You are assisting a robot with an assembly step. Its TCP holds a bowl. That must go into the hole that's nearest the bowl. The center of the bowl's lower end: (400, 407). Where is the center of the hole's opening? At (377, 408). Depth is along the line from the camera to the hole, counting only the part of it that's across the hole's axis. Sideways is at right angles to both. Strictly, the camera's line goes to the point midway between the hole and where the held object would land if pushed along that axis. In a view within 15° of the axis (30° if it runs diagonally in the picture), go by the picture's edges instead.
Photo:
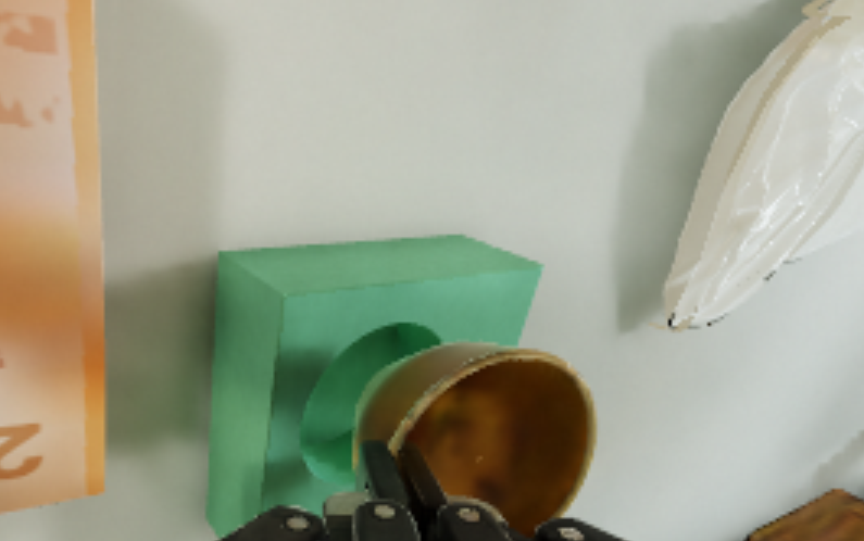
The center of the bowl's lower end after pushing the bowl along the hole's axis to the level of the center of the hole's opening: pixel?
(387, 398)

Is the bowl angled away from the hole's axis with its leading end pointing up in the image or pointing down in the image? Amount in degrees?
down, 1°

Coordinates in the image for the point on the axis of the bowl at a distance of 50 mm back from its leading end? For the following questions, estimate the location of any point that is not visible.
(492, 470)

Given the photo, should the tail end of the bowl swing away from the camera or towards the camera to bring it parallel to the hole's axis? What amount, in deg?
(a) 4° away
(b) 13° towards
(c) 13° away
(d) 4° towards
c

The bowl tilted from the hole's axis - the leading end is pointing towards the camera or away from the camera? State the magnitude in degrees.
away, 13°

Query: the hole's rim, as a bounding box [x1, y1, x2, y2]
[300, 322, 448, 484]

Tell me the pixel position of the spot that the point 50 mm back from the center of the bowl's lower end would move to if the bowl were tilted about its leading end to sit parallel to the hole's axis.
(509, 487)

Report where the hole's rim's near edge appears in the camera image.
(325, 370)

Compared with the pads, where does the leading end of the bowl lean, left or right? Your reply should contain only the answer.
left

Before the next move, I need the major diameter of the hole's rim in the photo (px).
186 px

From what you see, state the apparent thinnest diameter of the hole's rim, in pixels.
117 px
